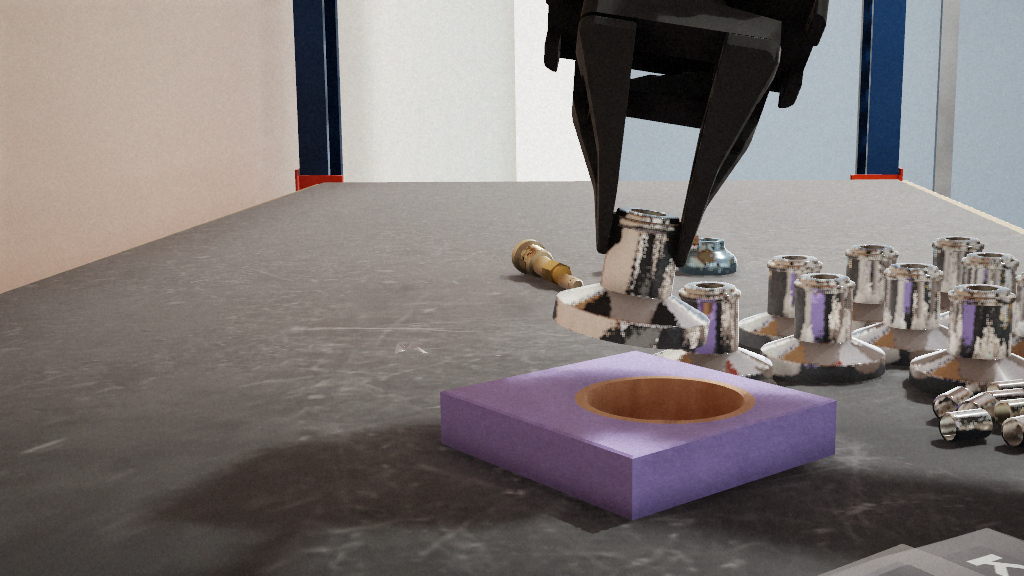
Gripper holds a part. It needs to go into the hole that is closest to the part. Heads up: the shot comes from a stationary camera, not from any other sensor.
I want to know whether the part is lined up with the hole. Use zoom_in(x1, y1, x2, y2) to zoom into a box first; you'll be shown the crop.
zoom_in(390, 90, 740, 440)
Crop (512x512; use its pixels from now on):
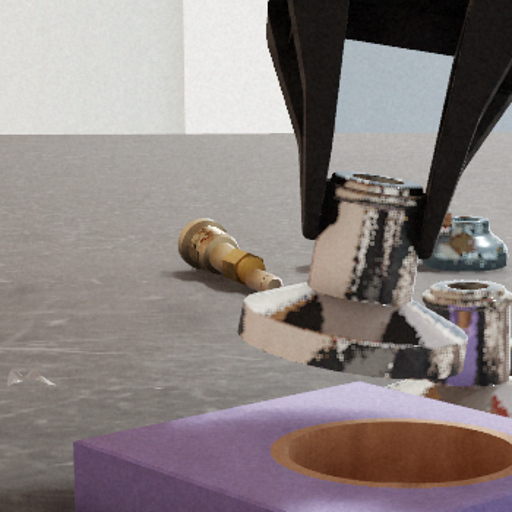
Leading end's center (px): (349, 348)
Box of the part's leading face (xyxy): [237, 320, 462, 380]
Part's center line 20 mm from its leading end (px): (363, 270)
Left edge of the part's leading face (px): (237, 329)
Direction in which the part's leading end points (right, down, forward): [-0.15, 0.97, 0.19]
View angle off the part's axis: 78.1 deg
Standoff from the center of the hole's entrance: 24.9 mm
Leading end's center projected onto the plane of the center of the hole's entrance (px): (349, 445)
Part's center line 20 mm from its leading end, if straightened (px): (349, 269)

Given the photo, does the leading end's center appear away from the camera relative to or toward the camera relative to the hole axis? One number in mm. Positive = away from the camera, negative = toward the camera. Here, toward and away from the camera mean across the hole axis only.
+3.9

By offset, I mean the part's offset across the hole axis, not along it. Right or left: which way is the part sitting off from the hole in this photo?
left

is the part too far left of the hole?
yes

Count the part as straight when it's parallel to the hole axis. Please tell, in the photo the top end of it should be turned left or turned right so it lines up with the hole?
left
